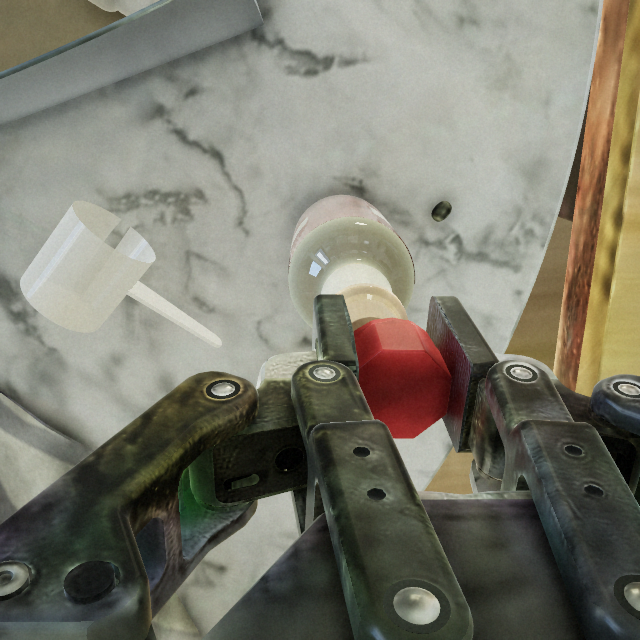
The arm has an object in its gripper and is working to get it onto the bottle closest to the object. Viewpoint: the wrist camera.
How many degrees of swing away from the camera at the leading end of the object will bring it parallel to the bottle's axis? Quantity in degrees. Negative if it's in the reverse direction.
+12
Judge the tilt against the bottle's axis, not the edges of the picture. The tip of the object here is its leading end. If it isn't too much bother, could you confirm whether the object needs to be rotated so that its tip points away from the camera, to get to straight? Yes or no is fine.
Yes
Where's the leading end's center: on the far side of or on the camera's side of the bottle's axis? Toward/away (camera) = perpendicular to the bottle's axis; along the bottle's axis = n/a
Camera's side
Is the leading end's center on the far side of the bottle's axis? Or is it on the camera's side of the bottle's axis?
Camera's side
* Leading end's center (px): [387, 362]
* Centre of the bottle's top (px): [369, 348]
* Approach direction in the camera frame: [-0.02, -0.27, 0.96]
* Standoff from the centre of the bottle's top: 22 mm
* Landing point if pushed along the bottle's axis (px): [378, 335]
